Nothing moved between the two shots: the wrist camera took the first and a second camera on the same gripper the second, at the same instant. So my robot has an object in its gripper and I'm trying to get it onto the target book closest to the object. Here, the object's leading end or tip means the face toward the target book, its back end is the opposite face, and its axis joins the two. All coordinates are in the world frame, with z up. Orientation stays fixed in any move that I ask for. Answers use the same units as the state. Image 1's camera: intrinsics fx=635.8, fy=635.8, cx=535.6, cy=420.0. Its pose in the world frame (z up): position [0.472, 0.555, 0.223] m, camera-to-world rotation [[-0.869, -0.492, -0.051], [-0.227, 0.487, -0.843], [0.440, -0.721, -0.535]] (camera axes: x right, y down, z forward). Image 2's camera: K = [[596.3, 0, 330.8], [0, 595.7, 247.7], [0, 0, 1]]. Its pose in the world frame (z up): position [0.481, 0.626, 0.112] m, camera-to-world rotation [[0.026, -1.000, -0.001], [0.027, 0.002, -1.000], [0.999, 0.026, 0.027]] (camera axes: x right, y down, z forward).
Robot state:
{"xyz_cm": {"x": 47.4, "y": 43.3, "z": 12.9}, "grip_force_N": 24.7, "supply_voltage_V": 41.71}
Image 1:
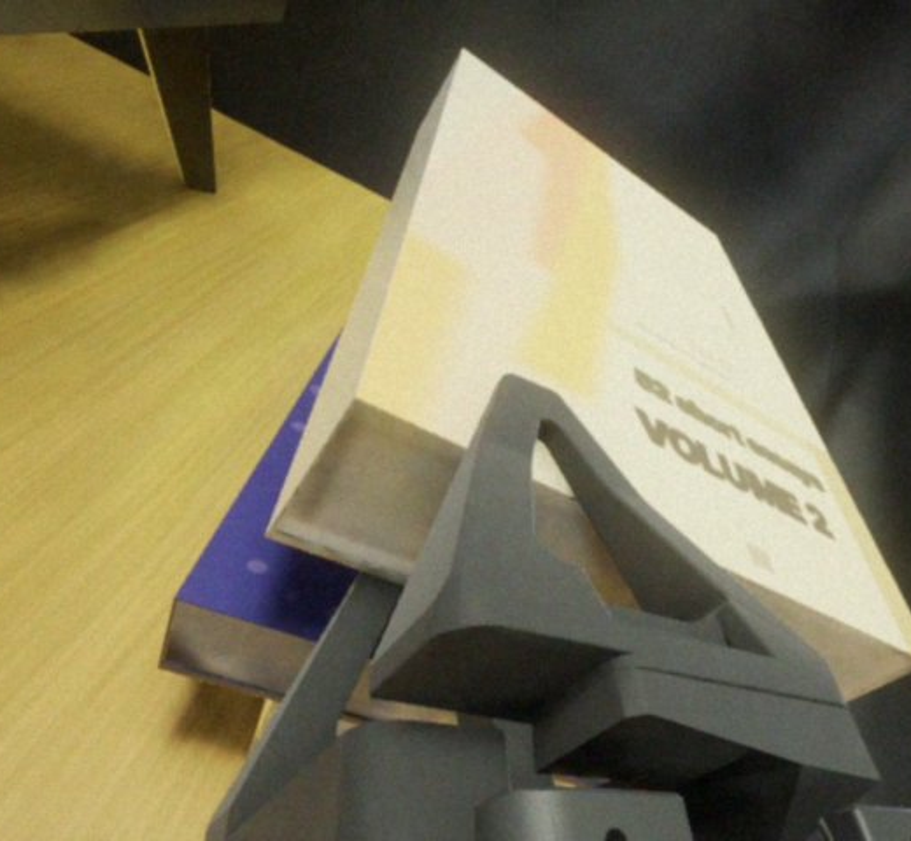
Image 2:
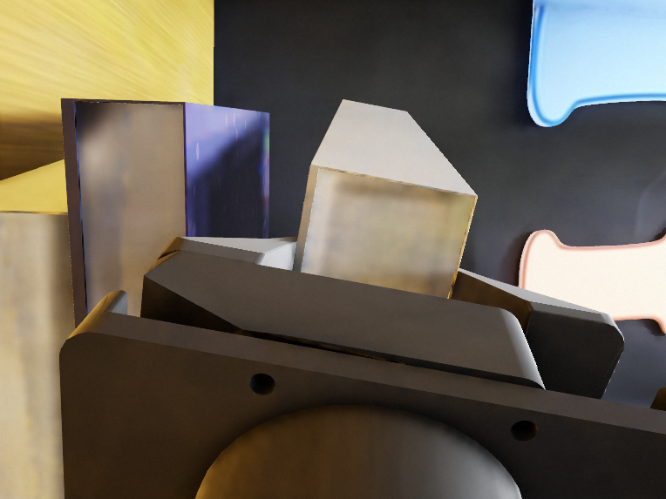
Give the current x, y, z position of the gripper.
{"x": 47.4, "y": 43.3, "z": 12.9}

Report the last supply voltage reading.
41.71 V

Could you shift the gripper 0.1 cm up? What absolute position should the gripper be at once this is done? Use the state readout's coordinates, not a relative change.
{"x": 47.4, "y": 43.3, "z": 13.0}
